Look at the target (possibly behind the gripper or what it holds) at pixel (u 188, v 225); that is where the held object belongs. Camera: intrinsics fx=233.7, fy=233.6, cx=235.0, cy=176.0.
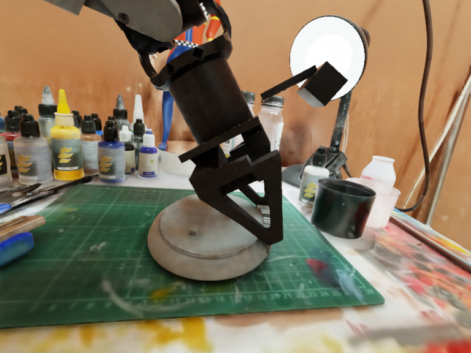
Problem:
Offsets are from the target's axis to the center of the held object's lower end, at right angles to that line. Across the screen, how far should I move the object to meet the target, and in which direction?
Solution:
26.0 mm to the left
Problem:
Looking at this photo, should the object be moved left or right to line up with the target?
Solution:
It should be moved left.
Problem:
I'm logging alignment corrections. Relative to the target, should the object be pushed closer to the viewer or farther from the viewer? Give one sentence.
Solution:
It should be pushed farther from the viewer.
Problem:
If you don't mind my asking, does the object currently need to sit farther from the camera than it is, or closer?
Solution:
farther
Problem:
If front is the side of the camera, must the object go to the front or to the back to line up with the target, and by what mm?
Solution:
To the back, 8.6 mm.
